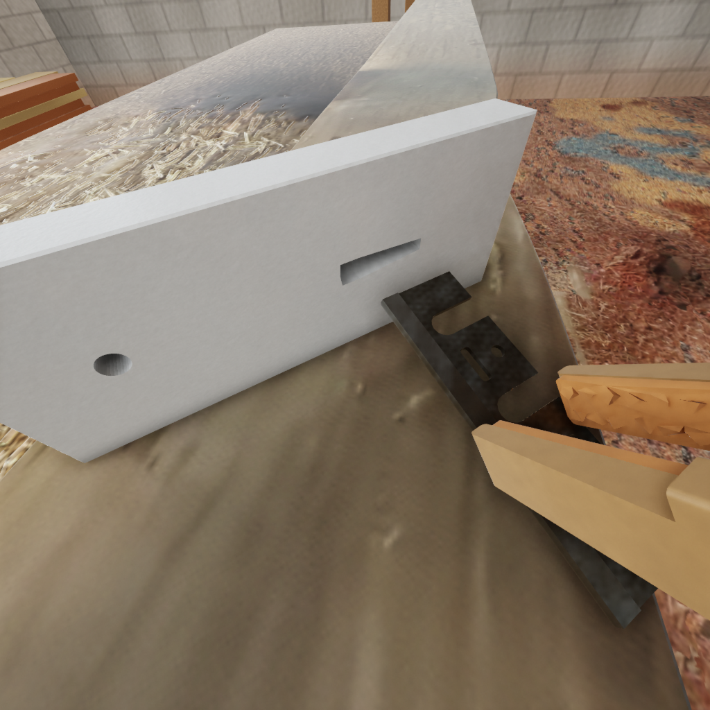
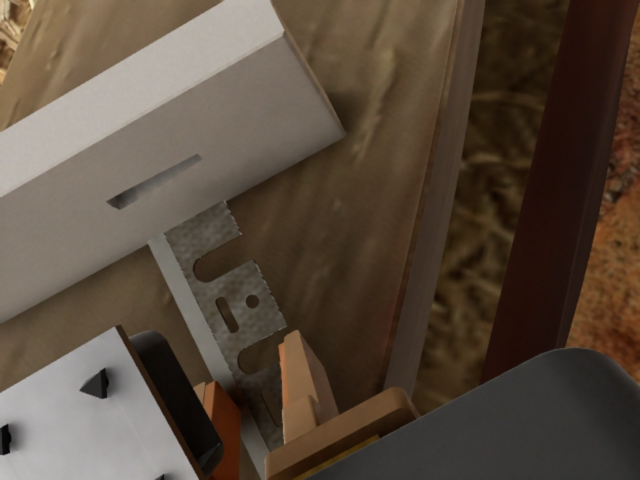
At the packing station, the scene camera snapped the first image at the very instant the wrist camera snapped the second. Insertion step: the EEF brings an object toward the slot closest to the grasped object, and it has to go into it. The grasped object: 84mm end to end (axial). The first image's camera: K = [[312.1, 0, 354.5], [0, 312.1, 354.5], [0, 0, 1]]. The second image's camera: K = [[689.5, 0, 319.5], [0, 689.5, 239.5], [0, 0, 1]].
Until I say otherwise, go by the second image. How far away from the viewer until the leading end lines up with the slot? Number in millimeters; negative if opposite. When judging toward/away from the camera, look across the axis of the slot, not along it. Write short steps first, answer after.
The second image: leading end at [185, 221], slot at [156, 181]
The first image: leading end at [415, 287], slot at [381, 259]
Let g be the gap along the axis, d the offset away from the second image's camera, and s the offset to the right in the second image
s ≈ 3.8 mm
In the second image it looks 12.7 mm out along the axis: 0.86 g + 0.5 d - 0.01 s = 12.7
In the first image it looks -0.8 mm across the axis (down is positive): 0.84 d - 0.54 s = -0.8
Solving: g = 13.9 mm, d = 1.5 mm
Final answer: -1.5
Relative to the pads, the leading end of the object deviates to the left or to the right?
Right
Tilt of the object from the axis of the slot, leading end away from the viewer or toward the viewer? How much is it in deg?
Toward, 13°
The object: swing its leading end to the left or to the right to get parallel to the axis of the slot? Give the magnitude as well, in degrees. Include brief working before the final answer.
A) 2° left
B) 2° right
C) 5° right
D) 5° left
Leading end at [185, 221]
50 mm back along its center line: [266, 385]
If it were straight, that would be at [250, 389]
The difference has a component of 17.3 px to the right
At about 3.92 px/mm, that's 17.3 / 3.92 = 4.4 mm
Its tail end leans asin(4.4 / 50) = 5° that way, so its leading end points to the left
Final answer: C
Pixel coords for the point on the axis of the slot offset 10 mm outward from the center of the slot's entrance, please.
[167, 211]
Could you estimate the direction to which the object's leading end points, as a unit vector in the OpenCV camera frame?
[-0.46, -0.88, 0.13]
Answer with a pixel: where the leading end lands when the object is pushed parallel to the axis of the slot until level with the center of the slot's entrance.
[169, 179]
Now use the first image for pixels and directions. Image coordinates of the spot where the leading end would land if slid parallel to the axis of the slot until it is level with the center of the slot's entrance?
[389, 263]
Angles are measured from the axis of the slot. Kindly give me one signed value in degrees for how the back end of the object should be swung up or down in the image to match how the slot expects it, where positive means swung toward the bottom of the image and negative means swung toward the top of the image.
-8°
